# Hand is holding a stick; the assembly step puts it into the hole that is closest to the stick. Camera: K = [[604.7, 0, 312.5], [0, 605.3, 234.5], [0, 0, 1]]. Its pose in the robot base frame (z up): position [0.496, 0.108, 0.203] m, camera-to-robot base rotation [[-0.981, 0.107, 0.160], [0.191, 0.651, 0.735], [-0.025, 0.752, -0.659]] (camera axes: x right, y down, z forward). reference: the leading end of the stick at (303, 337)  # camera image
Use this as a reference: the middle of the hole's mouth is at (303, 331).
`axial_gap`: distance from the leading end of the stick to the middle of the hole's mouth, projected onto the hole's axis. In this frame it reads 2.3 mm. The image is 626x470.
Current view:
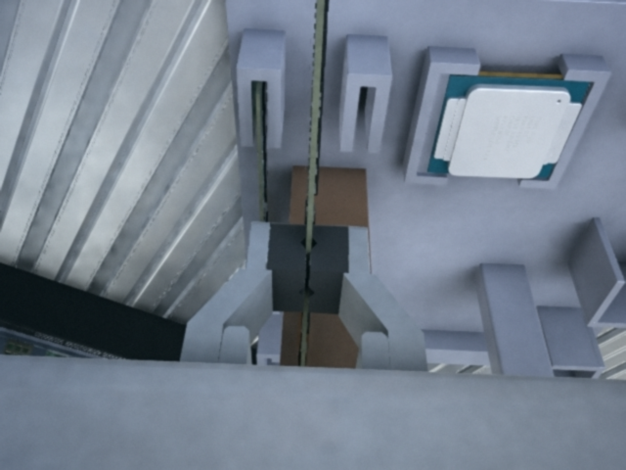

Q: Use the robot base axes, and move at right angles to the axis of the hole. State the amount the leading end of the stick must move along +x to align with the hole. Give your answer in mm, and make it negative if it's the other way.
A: 0.1

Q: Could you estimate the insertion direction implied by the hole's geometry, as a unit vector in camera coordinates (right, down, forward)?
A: [-0.04, 0.66, 0.75]

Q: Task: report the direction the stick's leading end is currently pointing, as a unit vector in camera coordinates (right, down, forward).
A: [-0.04, 0.68, 0.73]

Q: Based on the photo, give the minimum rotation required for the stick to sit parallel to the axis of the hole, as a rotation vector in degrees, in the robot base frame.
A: [-2, 0, 0]

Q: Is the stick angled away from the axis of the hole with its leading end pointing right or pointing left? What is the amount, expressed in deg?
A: 0 degrees

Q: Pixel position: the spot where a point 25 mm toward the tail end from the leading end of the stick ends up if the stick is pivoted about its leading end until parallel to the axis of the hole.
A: (306, 294)

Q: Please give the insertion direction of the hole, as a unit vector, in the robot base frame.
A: [0.23, 0.97, 0.00]

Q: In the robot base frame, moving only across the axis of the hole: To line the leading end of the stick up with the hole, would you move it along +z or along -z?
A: -z

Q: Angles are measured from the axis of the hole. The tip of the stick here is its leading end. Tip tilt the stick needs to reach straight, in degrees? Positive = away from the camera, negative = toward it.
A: +2°

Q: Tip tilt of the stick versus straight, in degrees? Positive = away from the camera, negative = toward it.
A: -2°

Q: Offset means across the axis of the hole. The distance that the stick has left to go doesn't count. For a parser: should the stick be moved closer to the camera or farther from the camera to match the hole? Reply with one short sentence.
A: It should be moved farther from the camera.

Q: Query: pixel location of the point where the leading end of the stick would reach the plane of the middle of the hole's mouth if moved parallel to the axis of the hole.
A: (303, 341)
